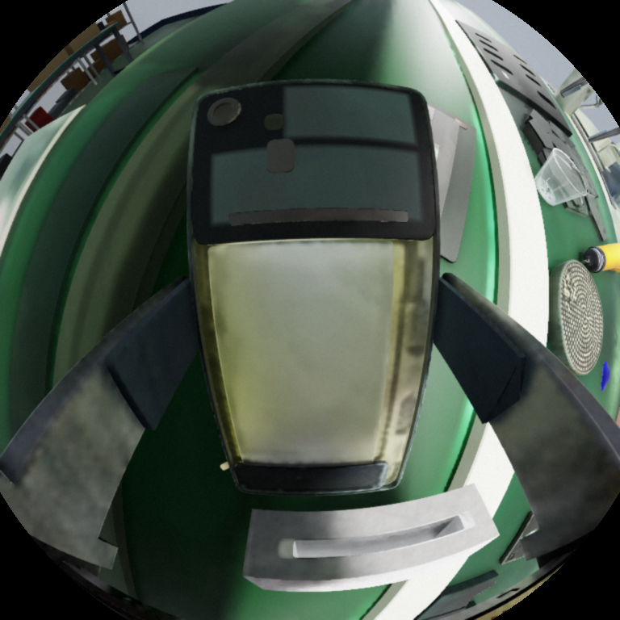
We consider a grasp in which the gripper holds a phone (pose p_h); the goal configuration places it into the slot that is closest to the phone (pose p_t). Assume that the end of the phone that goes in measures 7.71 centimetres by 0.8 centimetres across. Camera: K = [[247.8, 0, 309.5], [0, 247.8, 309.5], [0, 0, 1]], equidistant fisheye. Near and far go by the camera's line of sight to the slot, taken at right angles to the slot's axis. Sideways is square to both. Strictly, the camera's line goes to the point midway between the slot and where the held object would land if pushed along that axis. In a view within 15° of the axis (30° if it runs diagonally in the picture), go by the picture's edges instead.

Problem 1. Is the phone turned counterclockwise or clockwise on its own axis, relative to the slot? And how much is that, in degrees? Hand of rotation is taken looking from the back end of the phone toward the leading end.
0 degrees

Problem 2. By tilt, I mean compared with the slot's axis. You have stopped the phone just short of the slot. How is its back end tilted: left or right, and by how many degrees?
Left, 3°

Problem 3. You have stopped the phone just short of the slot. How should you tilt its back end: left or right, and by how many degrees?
Right, 3°

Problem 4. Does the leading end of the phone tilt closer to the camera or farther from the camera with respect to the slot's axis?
closer

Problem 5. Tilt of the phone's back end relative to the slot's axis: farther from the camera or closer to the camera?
farther

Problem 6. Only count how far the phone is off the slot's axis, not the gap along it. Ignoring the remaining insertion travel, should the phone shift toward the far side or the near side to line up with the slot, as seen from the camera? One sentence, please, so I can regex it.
It should shift toward the near side.

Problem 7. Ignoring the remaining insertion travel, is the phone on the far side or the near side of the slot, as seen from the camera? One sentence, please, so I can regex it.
It is on the far side.

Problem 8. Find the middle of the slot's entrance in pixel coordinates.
(384, 542)

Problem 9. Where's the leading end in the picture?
(318, 490)

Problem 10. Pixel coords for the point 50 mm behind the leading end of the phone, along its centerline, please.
(317, 412)

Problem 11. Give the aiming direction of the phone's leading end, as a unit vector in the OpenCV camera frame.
[0.02, 0.97, 0.24]

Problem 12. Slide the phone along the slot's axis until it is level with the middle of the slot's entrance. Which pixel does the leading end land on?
(318, 493)

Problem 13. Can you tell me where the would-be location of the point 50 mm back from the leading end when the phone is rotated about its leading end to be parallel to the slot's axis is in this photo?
(321, 422)

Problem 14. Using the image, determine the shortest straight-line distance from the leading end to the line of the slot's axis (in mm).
40.8 mm
